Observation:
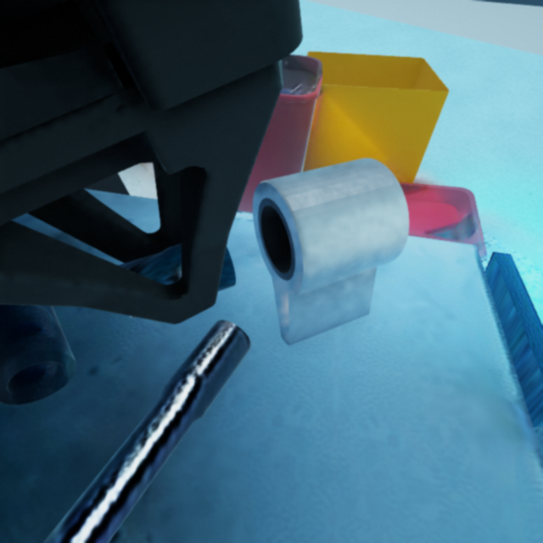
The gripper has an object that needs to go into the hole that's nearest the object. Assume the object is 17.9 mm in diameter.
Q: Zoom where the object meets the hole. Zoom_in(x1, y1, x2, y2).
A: zoom_in(100, 150, 320, 370)
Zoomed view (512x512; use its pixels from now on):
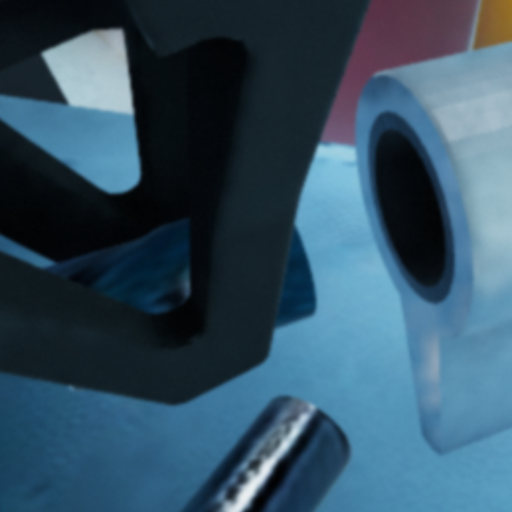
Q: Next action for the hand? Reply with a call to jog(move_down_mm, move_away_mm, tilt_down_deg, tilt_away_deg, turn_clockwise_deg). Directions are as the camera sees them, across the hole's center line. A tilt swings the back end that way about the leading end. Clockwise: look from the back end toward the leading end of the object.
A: jog(-1.6, -1.6, -2, -1, 0)
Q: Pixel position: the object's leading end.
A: x=292, y=254
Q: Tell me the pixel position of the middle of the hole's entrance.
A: x=407, y=209
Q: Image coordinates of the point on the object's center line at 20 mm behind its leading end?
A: x=150, y=300
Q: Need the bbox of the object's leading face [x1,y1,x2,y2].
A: [269, 192, 317, 315]
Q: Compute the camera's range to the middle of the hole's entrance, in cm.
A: 12.1 cm
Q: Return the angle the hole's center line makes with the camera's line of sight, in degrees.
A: 69.5°
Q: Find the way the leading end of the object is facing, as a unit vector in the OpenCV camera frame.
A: [0.90, -0.31, 0.30]
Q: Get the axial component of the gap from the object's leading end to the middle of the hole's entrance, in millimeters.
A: 17.7 mm
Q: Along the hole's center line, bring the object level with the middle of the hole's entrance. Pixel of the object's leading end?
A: x=407, y=221
